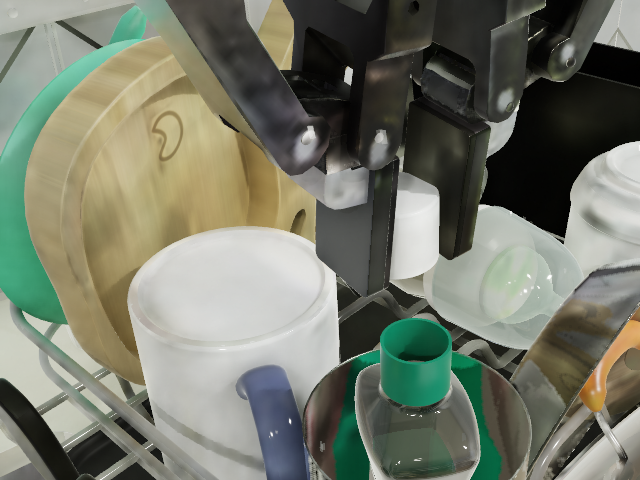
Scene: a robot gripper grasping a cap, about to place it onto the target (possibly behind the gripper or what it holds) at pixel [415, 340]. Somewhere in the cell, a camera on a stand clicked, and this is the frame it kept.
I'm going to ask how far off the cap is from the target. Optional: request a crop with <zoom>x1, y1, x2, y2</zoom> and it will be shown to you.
<zoom>250, 180, 520, 450</zoom>
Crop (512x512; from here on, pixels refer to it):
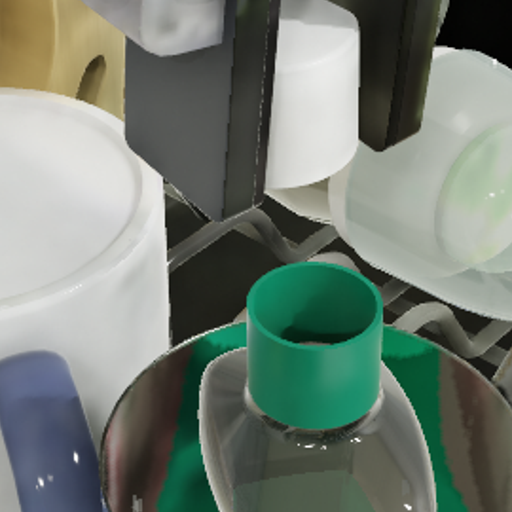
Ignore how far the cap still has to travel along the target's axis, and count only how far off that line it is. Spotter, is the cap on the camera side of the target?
Yes
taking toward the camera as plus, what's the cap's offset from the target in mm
+3.8 mm
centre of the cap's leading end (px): (271,140)
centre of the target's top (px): (314,303)
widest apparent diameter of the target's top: 136 px
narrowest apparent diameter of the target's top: 87 px
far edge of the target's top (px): (314,261)
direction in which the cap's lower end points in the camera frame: [0.06, 0.84, 0.53]
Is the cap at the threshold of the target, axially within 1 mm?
no
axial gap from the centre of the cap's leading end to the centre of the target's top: 31.6 mm
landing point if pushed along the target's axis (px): (270,319)
